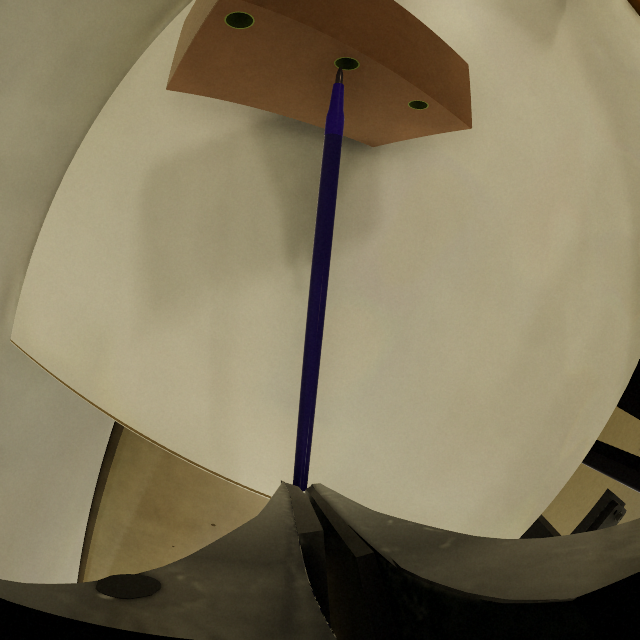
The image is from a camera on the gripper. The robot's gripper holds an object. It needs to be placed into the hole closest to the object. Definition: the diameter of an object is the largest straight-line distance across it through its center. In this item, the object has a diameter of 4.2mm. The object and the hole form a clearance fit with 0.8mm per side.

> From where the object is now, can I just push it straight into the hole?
Not yet. Move the object 1 mm to the right and 2 mm further from the camera. Then push it straight in.
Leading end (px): [340, 67]
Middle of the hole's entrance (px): [346, 63]
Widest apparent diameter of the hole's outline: 23 px
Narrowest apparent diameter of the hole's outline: 12 px
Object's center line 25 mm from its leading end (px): [331, 158]
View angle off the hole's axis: 56 deg
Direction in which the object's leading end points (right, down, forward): [0.10, -0.97, -0.20]
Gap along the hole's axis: 3 mm
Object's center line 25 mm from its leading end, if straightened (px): [333, 159]
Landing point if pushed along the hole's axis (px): [341, 59]
